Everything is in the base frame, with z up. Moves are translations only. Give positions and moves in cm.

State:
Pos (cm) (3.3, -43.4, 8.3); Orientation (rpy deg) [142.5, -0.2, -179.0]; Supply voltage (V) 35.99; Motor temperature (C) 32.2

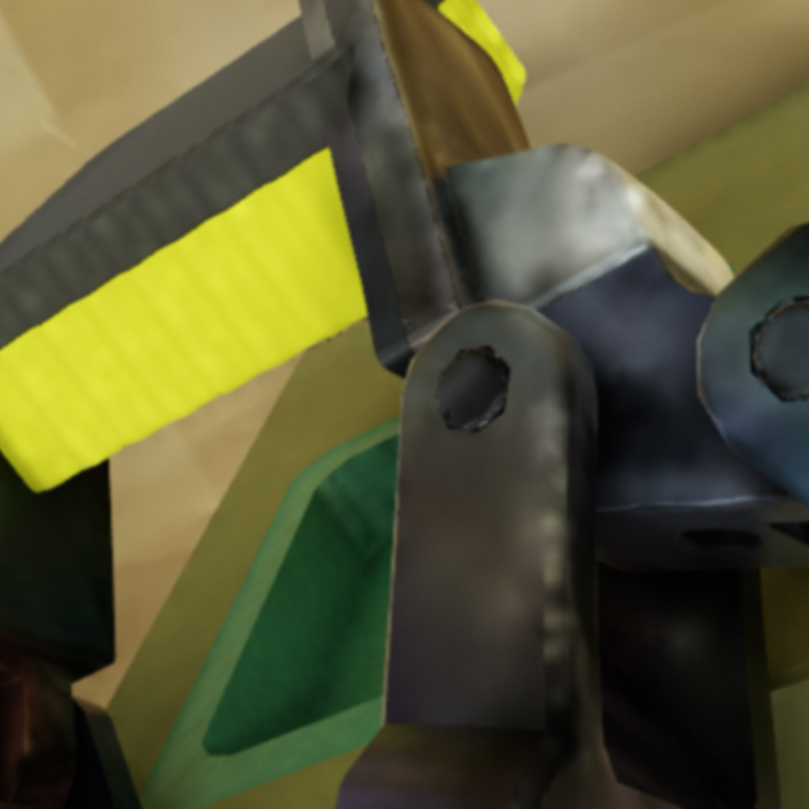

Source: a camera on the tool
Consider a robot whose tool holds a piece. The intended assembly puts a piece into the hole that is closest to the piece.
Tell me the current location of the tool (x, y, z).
(3.3, -43.4, 8.3)
